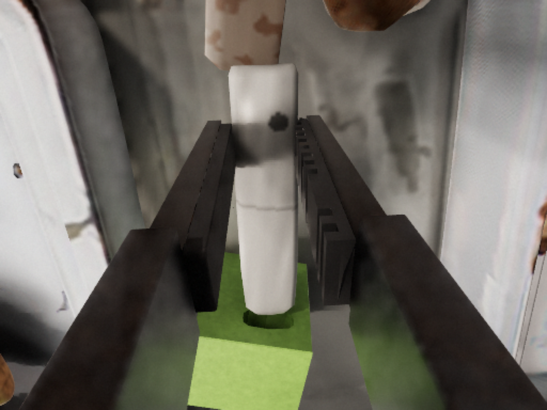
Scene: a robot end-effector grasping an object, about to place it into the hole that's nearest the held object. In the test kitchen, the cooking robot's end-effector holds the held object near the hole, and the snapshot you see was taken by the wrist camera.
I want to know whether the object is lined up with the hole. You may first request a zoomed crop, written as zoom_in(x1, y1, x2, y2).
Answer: zoom_in(170, 110, 390, 330)
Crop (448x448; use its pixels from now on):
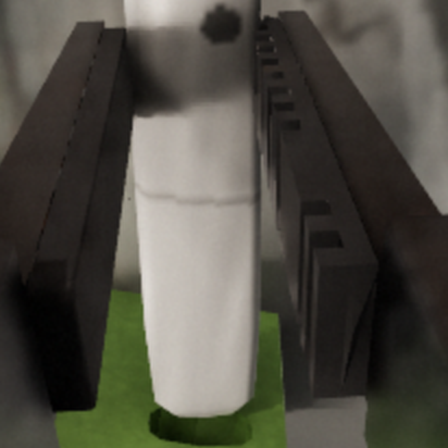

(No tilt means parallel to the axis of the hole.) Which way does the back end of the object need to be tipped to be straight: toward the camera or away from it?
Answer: The back end needs to be tipped away from the camera.

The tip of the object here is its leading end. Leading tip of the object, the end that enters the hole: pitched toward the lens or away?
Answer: Away

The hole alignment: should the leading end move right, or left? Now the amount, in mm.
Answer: left, 0.1 mm

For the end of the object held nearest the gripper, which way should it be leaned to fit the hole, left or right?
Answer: right

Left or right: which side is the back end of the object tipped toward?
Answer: Left

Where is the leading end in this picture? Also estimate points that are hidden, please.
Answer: (204, 407)

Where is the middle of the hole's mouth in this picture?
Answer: (200, 425)

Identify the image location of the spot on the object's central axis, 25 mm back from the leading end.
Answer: (203, 325)

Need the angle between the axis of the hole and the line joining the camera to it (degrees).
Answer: 46.5 degrees

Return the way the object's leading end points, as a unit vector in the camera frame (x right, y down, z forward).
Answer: [0.00, 0.78, 0.63]

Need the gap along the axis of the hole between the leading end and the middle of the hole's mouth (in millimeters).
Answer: 3.0 mm

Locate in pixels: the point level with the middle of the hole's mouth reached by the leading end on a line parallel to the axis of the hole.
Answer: (202, 418)

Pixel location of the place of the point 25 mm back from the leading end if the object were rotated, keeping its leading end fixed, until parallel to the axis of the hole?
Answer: (222, 304)
